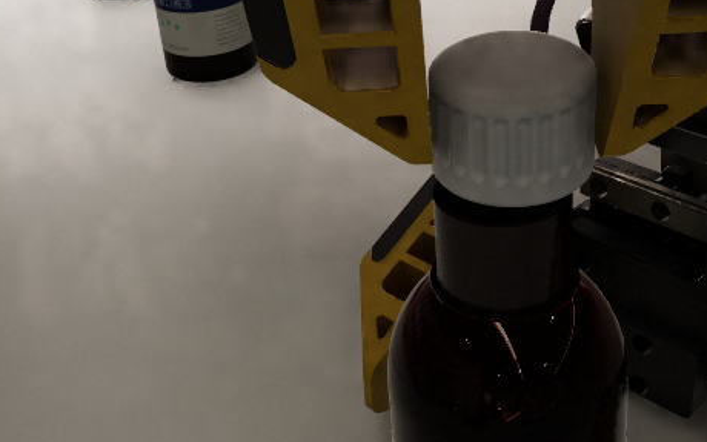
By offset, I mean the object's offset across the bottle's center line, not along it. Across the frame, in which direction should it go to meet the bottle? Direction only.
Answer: left
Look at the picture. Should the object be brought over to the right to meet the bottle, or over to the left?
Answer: left
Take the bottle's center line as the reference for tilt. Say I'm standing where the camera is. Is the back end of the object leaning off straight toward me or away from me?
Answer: Toward
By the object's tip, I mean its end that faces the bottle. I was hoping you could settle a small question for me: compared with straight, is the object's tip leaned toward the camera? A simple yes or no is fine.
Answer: No
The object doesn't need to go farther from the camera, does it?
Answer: No, it doesn't.
